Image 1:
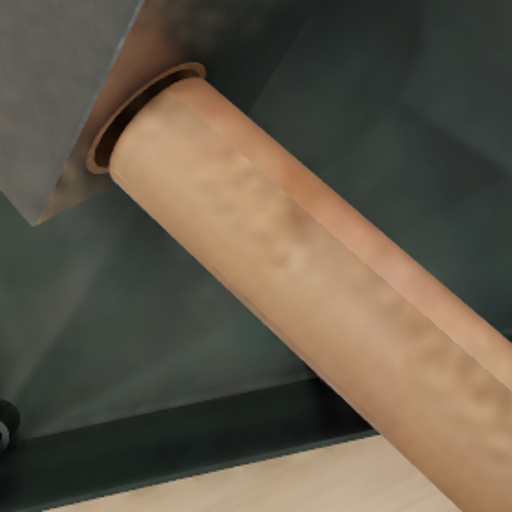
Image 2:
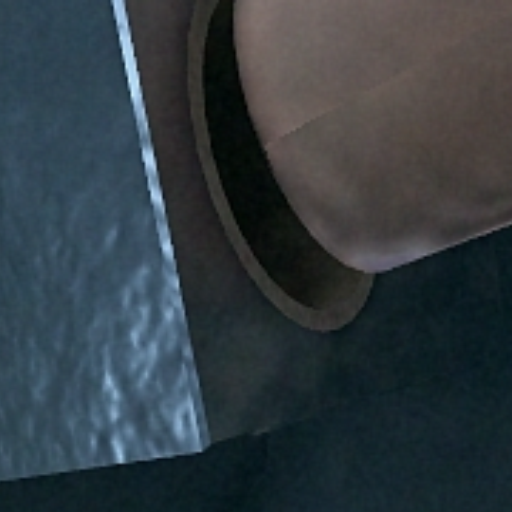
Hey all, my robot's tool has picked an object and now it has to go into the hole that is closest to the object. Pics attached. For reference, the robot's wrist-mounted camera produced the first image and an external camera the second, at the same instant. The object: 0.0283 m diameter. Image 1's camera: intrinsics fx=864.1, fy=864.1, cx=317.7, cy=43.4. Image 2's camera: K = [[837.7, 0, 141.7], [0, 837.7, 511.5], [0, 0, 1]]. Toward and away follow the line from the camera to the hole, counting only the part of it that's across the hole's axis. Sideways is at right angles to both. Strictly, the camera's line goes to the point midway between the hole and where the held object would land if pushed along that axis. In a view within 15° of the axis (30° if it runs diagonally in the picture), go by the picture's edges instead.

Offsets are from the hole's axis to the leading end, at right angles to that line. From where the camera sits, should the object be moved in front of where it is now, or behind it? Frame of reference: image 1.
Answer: behind
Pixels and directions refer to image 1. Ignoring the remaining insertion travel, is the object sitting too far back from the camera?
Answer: No.
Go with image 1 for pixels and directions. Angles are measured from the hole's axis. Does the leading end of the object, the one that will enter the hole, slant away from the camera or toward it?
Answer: away
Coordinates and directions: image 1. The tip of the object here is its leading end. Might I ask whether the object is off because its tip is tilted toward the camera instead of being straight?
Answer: No
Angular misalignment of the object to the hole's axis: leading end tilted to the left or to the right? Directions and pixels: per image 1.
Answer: Left
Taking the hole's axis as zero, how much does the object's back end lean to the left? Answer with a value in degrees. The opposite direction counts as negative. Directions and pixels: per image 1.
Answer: -4
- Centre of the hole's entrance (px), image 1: (148, 118)
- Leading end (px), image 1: (157, 127)
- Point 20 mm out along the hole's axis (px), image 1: (210, 183)
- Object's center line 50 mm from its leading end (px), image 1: (332, 285)
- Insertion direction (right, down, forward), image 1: [-0.70, -0.66, 0.26]
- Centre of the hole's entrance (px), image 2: (299, 151)
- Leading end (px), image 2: (323, 118)
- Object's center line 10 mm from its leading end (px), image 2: (434, 60)
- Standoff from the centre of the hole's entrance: 3.5 mm
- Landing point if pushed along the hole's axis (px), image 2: (288, 133)
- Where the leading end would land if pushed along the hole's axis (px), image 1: (146, 116)
